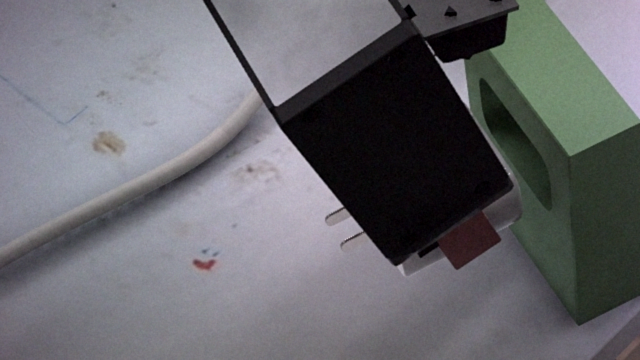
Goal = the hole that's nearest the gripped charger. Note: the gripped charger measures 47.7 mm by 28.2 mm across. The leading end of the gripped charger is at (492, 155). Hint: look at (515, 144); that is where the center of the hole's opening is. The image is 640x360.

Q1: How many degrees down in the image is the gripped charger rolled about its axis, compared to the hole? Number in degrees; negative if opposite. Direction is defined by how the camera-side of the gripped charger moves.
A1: +2.2
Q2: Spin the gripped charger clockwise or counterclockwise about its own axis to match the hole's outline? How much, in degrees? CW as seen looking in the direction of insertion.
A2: Counterclockwise, 2.2 degrees
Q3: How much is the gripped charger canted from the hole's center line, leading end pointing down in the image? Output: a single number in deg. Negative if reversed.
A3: -1.3
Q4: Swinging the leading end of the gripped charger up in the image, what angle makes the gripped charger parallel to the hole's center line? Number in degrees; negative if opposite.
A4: -1.3
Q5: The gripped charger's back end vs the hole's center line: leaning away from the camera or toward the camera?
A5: Away
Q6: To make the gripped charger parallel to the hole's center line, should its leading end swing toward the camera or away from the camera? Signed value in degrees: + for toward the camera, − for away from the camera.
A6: -2.9
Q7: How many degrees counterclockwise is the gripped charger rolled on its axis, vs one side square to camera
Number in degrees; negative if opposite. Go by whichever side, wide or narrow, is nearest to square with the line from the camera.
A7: +32.5
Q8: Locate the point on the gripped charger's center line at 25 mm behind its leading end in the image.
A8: (431, 187)
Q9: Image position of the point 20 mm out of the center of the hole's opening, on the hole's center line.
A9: (465, 167)
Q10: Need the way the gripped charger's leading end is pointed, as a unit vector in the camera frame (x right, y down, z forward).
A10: [0.89, -0.45, 0.10]
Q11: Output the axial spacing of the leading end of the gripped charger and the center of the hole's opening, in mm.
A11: 9.1 mm
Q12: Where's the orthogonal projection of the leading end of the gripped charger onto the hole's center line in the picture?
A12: (492, 154)
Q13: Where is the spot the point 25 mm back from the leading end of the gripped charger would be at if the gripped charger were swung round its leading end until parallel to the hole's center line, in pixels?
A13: (431, 185)
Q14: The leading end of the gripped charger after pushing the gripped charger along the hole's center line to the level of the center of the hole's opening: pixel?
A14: (515, 145)
